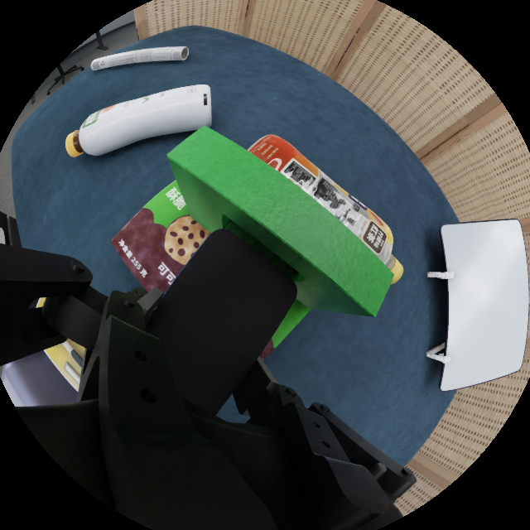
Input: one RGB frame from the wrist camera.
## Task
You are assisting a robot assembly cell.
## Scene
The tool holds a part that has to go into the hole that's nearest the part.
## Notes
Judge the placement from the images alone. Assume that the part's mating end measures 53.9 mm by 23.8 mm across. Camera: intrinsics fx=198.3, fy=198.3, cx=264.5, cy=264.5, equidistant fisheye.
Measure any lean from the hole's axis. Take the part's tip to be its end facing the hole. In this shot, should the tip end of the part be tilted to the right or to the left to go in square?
It should be tilted to the right.
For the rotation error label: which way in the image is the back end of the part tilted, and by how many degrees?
Right, 2°
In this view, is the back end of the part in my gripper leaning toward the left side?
No
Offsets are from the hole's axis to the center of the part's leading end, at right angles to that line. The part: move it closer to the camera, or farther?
Farther
